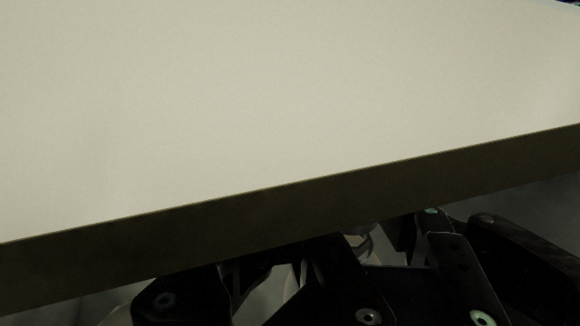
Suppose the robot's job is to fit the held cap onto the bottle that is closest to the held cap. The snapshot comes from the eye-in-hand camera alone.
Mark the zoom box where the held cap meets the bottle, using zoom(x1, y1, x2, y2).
zoom(310, 180, 410, 280)
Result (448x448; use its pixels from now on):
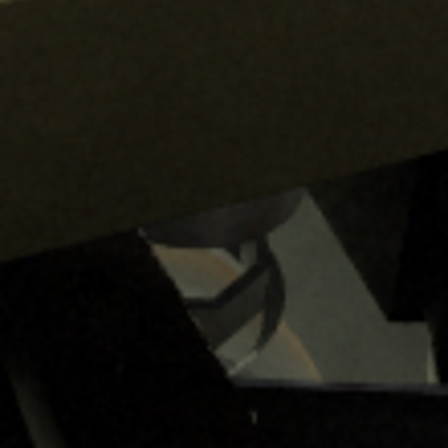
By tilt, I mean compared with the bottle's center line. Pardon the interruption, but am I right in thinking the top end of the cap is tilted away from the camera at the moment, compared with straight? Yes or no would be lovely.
Yes
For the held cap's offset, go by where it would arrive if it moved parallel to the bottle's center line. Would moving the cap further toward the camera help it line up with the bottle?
Yes
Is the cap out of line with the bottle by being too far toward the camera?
No
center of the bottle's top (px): (170, 229)
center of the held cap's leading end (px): (178, 157)
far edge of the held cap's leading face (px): (191, 78)
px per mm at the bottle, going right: 9.3
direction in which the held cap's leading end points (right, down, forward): [0.00, 0.83, 0.56]
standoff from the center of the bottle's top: 6.0 mm
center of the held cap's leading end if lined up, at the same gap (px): (176, 193)
